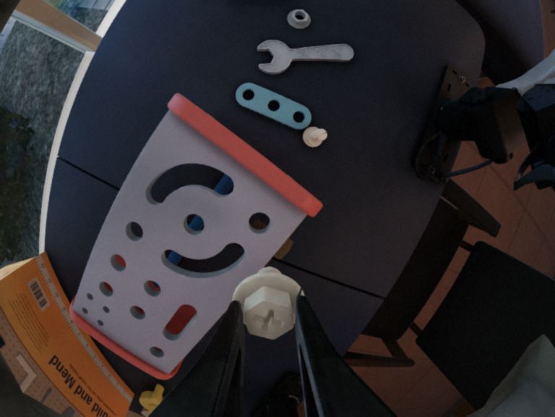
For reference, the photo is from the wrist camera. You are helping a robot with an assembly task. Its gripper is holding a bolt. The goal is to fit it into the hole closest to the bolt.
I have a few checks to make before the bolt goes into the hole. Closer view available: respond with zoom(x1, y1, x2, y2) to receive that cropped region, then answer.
zoom(180, 170, 370, 360)
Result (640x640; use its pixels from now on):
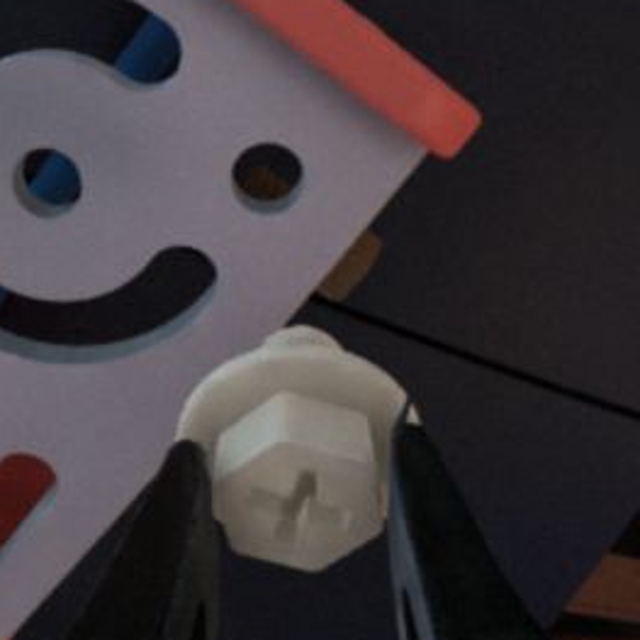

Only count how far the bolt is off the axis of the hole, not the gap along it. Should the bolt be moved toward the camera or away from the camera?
toward the camera

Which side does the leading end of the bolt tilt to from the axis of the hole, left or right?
Right

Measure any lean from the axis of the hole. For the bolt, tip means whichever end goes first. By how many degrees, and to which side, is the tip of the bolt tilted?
3° to the right

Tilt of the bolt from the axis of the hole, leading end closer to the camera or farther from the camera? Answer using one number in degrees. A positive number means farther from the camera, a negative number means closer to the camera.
-1

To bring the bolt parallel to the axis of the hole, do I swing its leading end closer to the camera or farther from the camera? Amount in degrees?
1 degree farther
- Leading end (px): (298, 357)
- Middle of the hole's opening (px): (267, 179)
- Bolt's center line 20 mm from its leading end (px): (297, 428)
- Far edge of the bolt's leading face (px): (301, 391)
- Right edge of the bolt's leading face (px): (338, 355)
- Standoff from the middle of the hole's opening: 46.7 mm
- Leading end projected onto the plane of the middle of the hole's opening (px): (288, 252)
